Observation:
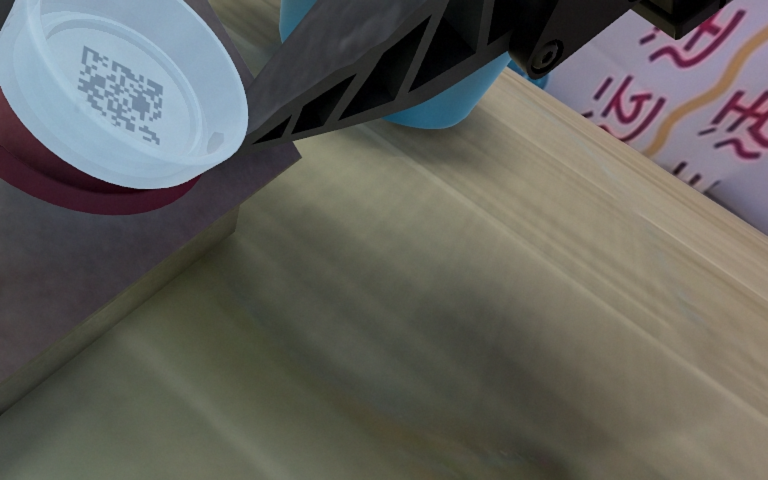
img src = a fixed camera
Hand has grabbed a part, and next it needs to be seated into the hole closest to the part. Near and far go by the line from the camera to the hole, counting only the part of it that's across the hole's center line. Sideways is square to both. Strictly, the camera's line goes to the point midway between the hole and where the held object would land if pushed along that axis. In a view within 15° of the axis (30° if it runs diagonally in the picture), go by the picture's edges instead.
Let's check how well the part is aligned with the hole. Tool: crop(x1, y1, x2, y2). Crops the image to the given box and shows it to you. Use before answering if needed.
crop(0, 0, 360, 360)
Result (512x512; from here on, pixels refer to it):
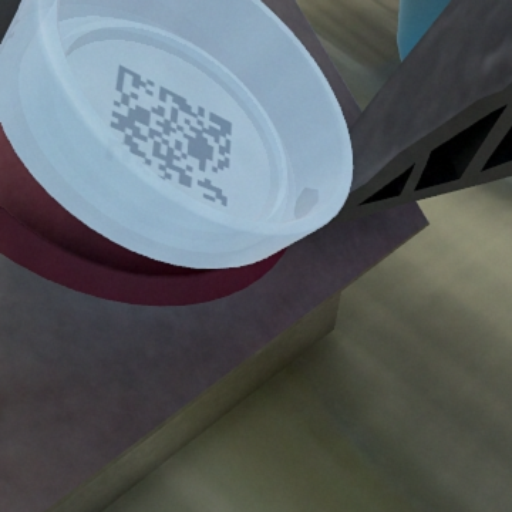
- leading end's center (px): (171, 143)
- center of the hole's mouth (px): (143, 142)
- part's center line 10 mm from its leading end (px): (218, 103)
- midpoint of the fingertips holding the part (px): (168, 153)
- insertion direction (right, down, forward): [-0.80, 0.17, 0.58]
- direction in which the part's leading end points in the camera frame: [-0.83, 0.27, 0.49]
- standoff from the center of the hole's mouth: 11 mm
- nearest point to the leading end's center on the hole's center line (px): (177, 108)
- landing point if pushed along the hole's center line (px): (137, 175)
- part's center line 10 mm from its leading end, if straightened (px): (209, 108)
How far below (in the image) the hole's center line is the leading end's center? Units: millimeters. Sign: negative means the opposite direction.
+2
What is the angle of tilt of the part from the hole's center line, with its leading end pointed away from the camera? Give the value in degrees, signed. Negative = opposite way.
-8
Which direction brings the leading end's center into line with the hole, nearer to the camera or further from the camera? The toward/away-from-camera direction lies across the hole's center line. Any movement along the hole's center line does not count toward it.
further
